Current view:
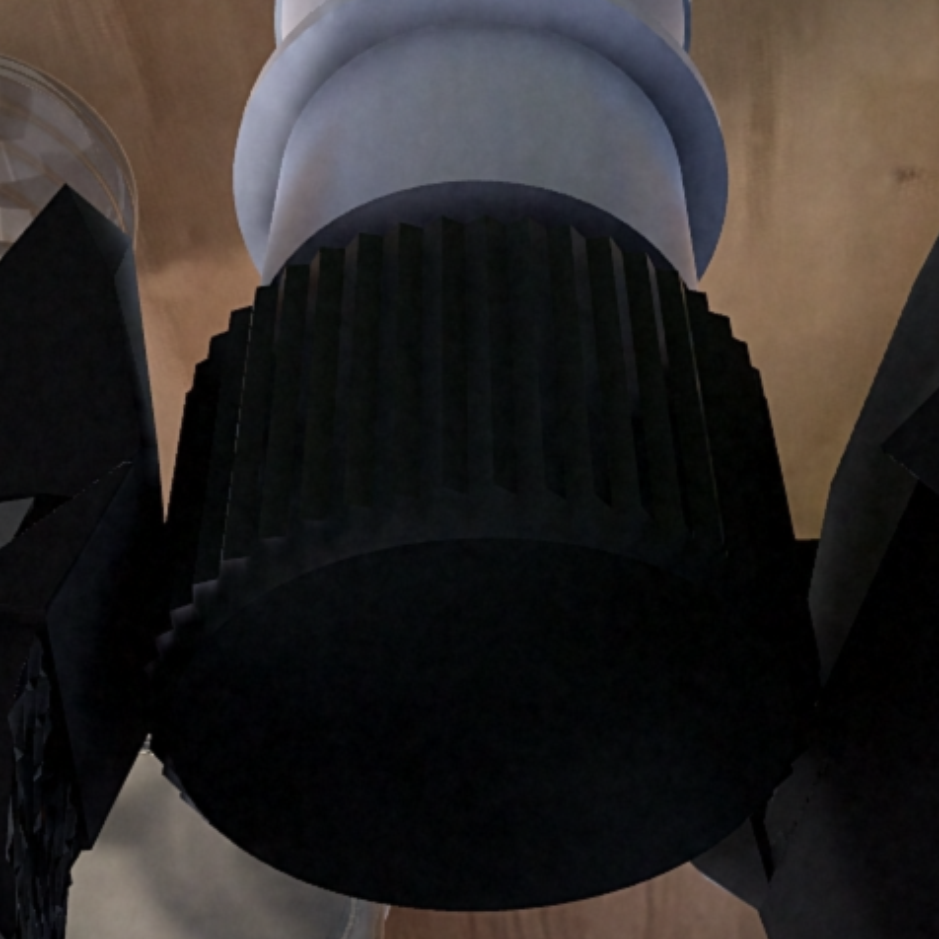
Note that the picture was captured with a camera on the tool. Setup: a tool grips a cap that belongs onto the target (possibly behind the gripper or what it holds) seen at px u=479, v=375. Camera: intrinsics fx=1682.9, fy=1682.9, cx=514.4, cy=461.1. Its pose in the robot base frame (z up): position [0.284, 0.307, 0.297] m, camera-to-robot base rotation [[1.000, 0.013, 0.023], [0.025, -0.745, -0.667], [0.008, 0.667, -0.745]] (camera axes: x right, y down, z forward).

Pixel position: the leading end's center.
(477, 451)
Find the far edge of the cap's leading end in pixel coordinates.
(474, 637)
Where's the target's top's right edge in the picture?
(708, 379)
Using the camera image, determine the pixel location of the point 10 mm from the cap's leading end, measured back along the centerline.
(480, 591)
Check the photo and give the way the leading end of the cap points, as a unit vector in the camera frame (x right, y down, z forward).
[-0.03, -0.70, 0.71]
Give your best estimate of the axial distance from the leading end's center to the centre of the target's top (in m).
0.007
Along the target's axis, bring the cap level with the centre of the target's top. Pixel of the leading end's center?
(478, 373)
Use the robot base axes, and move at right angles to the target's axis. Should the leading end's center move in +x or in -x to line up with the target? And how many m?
0.000 m
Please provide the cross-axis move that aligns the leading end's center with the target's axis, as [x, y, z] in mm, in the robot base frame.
[0.1, -0.1, 0.0]
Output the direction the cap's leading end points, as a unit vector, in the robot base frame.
[-0.02, 0.05, -1.00]
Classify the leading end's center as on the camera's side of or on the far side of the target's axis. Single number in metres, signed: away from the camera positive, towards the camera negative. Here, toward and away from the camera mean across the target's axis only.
0.000
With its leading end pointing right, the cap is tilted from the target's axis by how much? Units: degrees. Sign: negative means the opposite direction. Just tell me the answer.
-1.4
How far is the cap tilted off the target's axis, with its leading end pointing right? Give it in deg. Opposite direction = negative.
-1.4
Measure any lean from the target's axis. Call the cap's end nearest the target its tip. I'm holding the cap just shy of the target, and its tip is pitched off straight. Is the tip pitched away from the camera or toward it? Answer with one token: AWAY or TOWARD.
TOWARD
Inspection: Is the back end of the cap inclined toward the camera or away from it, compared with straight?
The back end is inclined 2.8° away from the camera.
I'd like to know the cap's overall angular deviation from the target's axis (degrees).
3.1
